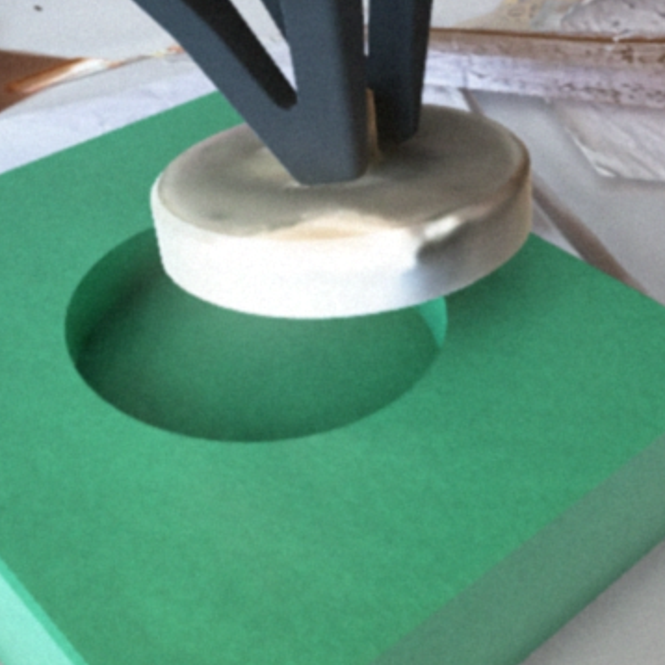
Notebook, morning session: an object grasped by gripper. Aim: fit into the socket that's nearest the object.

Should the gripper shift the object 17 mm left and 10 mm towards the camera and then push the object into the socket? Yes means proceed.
No. Tilt the object's tail end 6.0° right and 9.7° towards the camera, pivoting on its leading end. Then make that move, and push it straight in.
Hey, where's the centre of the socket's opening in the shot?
(256, 307)
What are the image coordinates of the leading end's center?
(345, 231)
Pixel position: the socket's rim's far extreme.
(260, 204)
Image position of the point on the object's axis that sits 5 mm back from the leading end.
(342, 207)
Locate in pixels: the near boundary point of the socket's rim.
(251, 442)
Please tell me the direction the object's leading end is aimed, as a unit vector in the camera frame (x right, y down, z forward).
[0.11, 0.88, 0.47]
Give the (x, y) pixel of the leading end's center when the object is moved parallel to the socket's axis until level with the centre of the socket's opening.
(344, 275)
